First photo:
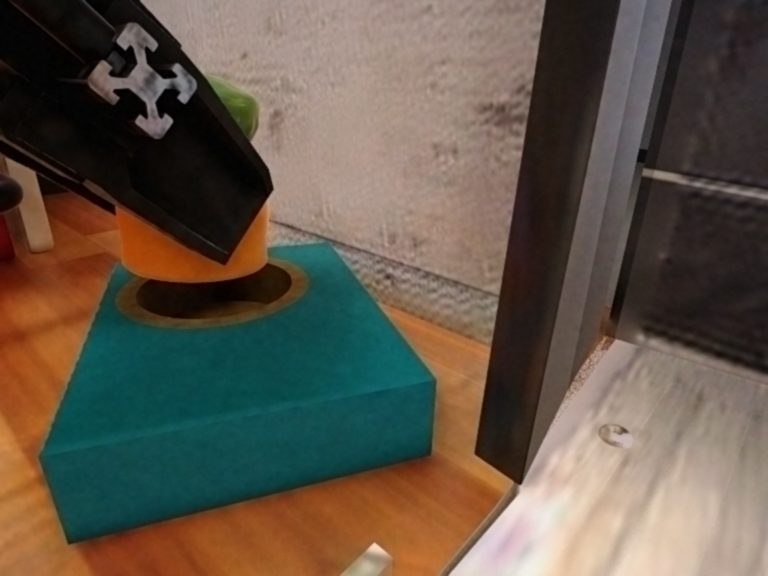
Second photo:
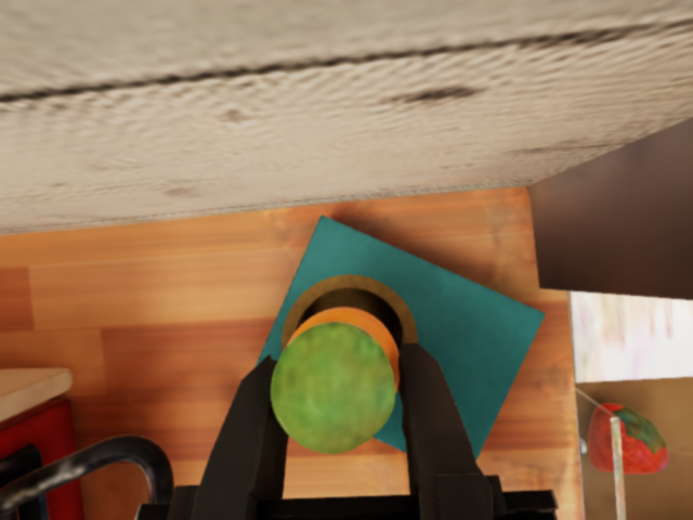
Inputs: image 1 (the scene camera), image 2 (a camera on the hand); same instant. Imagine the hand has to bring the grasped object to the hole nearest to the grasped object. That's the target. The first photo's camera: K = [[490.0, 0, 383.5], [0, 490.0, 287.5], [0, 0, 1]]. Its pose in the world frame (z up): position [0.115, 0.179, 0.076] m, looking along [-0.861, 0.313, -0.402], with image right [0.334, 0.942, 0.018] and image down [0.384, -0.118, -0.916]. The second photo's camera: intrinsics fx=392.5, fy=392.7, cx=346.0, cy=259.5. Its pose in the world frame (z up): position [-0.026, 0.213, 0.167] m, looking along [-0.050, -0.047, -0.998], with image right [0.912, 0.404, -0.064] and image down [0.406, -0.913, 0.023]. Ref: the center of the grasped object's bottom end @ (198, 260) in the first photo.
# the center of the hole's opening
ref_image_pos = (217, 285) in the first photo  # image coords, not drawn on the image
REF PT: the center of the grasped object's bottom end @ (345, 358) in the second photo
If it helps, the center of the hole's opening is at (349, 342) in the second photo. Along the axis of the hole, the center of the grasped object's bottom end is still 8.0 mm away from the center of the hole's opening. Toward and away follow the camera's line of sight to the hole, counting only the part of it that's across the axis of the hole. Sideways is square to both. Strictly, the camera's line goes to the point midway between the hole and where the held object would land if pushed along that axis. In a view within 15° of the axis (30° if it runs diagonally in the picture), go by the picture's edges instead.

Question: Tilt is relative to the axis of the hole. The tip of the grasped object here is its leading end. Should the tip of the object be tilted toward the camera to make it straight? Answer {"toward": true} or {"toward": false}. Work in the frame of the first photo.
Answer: {"toward": false}
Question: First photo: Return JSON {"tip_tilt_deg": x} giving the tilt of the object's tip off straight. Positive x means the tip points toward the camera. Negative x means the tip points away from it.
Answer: {"tip_tilt_deg": 2}
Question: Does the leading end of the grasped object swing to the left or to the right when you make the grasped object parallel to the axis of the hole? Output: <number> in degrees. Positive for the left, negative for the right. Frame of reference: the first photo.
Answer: -5
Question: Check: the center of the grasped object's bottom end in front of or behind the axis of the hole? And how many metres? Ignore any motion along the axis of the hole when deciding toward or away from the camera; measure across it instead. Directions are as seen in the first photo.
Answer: 0.0006 m in front
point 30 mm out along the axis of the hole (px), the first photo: (203, 178)
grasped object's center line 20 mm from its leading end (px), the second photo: (340, 370)
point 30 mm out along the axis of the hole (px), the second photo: (343, 365)
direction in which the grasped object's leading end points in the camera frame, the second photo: [0.07, 0.08, 0.99]
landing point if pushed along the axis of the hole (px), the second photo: (346, 353)
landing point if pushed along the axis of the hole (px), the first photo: (202, 287)
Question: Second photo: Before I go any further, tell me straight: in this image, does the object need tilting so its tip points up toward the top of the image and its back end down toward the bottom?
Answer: Yes
